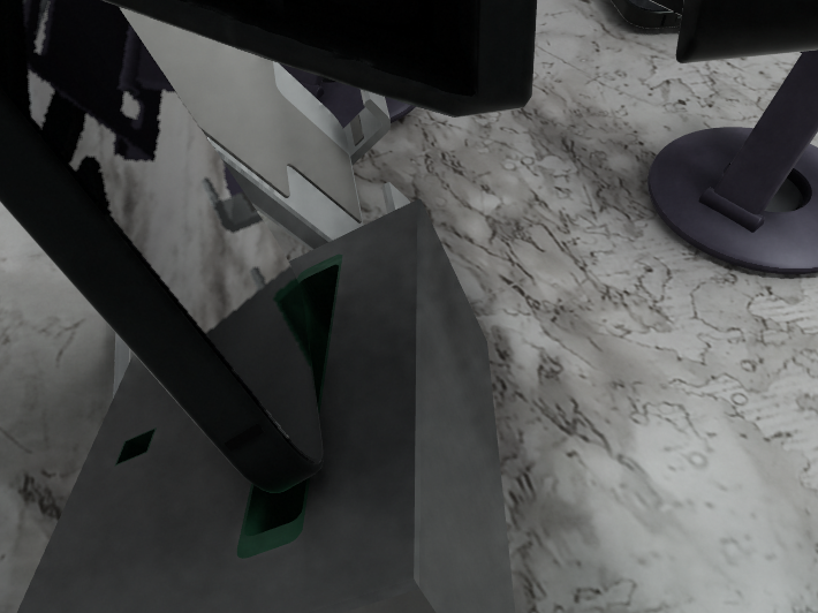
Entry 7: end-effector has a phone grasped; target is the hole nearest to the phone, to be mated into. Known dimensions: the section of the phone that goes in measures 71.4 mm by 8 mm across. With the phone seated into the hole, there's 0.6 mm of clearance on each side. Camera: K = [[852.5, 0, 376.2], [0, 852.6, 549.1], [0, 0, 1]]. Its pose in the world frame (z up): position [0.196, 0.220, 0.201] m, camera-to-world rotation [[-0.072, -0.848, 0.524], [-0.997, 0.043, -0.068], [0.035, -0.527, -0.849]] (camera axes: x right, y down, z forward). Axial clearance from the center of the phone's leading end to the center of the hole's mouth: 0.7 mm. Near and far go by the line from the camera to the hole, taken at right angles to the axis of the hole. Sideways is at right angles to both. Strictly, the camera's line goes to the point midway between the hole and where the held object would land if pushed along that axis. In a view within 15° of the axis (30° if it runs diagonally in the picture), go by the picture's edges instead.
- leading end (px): (296, 379)
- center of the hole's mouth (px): (299, 376)
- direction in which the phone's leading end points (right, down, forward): [0.50, 0.62, 0.61]
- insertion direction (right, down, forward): [0.45, 0.65, 0.61]
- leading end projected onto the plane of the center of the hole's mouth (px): (298, 383)
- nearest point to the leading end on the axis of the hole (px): (297, 373)
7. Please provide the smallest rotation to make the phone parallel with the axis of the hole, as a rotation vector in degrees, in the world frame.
[3, 1, -1]
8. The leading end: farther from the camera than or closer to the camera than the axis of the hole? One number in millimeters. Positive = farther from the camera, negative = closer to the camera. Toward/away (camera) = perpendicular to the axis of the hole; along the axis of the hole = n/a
-1.7
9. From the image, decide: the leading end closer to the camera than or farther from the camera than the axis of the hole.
closer
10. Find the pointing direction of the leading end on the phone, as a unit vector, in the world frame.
[-0.24, -0.51, -0.82]
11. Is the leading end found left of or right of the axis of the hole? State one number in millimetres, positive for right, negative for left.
-0.7
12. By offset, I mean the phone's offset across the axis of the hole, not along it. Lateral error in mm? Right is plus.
-0.7 mm
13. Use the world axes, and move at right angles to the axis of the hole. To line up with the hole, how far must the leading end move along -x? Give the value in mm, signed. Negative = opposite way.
-1.8
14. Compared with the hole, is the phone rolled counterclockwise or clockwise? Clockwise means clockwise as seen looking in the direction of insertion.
counterclockwise
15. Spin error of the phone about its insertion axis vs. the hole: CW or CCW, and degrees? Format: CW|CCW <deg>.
CCW 10
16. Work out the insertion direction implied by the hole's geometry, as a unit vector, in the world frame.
[-0.26, -0.46, -0.85]
